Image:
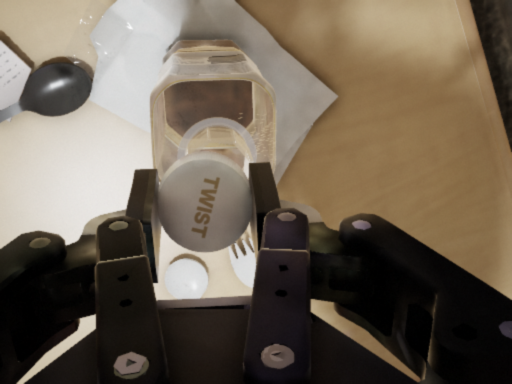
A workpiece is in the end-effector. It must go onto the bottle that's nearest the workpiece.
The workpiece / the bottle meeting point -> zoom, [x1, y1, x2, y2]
[120, 110, 270, 260]
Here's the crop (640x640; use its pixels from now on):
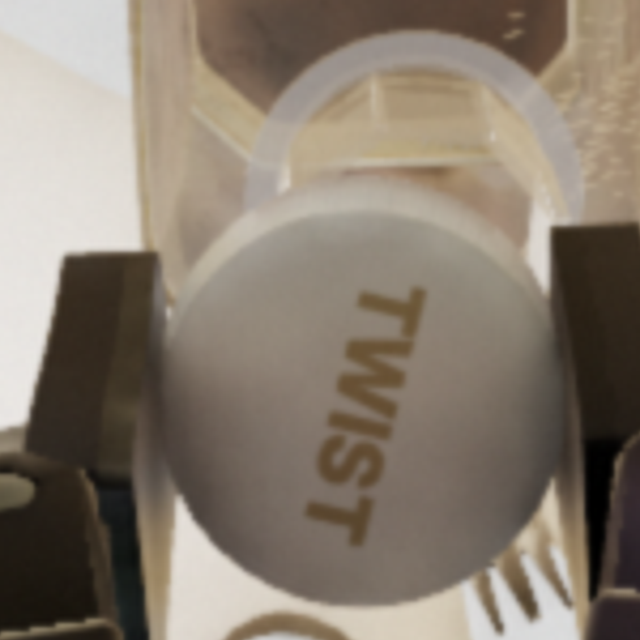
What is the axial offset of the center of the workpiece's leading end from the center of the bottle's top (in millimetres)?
21 mm
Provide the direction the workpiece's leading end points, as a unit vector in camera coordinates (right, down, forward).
[-0.09, -0.11, 0.99]
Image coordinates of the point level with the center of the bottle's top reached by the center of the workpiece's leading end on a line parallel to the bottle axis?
(357, 290)
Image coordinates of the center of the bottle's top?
(426, 262)
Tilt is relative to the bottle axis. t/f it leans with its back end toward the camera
true
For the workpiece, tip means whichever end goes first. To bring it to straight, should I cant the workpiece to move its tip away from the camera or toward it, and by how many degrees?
Tip toward the camera, 14°
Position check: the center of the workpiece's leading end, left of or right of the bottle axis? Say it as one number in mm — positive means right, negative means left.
-6
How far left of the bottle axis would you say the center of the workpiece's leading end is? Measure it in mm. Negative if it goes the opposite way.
6
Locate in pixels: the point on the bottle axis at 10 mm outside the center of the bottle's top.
(431, 299)
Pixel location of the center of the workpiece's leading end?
(362, 373)
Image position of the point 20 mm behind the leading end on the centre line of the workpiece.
(361, 405)
